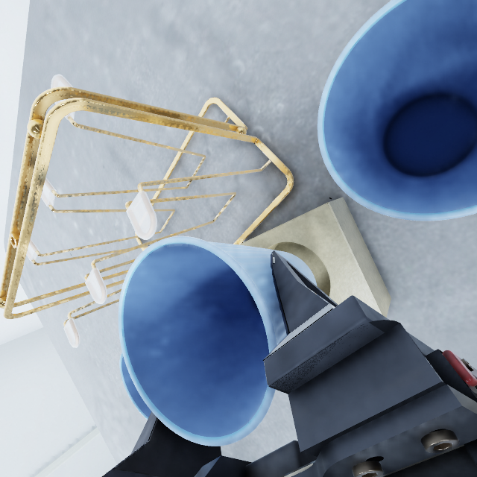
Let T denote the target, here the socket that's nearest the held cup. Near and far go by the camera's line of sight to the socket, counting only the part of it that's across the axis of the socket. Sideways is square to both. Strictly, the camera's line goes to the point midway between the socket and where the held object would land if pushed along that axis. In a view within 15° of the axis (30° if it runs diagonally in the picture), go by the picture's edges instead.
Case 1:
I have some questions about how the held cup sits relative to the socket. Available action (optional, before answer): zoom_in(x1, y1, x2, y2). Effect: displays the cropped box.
zoom_in(150, 207, 420, 477)
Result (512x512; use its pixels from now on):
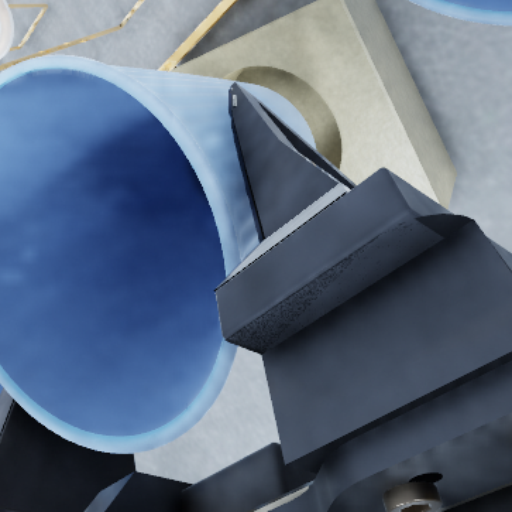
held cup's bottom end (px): (247, 154)
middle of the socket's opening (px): (266, 138)
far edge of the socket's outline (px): (220, 176)
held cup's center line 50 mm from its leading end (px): (186, 185)
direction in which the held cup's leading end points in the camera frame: [0.52, -0.03, 0.86]
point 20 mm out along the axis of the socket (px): (246, 155)
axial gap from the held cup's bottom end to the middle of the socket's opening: 21.2 mm
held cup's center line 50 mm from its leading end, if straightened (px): (179, 210)

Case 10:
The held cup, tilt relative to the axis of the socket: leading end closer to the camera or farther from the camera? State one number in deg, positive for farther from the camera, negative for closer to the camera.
9

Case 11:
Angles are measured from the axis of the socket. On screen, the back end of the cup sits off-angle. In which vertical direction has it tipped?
Up

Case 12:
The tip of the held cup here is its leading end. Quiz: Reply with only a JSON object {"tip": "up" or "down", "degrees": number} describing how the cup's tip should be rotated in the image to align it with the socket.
{"tip": "up", "degrees": 5}
